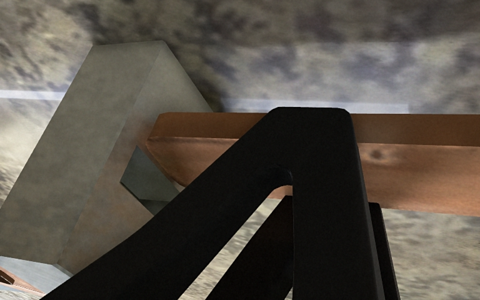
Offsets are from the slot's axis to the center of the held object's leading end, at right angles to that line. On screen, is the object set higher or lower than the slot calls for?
higher

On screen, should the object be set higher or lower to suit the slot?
lower

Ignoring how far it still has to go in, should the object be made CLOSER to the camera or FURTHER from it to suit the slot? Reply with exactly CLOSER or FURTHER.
CLOSER
